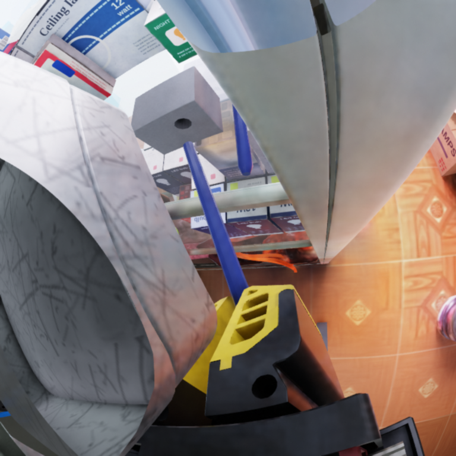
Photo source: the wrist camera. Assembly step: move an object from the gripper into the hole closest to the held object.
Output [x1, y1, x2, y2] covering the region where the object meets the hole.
[140, 110, 250, 220]
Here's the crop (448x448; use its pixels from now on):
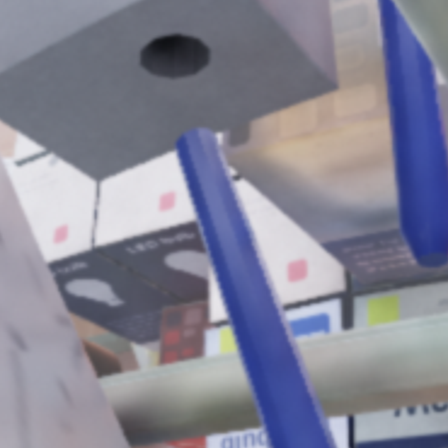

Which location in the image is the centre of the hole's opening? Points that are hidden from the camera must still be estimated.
[175, 57]

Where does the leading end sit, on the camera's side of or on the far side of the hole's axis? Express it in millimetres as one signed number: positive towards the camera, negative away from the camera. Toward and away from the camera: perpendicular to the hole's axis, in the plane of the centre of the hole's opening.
+0.8

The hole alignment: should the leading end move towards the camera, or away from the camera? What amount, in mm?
0.8 mm away

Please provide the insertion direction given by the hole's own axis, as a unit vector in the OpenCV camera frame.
[-0.09, -0.97, 0.22]

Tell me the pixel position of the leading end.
[196, 143]

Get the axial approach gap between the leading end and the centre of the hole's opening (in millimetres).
21.7

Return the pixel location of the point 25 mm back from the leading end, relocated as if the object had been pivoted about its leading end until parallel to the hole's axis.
[198, 264]

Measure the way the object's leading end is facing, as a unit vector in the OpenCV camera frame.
[-0.33, -0.86, 0.38]

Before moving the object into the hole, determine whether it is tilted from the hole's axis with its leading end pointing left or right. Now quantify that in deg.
12.1° left

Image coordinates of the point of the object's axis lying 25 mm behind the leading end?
[230, 243]

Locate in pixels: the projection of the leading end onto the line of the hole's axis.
[174, 147]

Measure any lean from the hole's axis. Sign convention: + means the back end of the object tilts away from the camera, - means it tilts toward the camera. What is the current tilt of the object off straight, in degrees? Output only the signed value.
-12.7
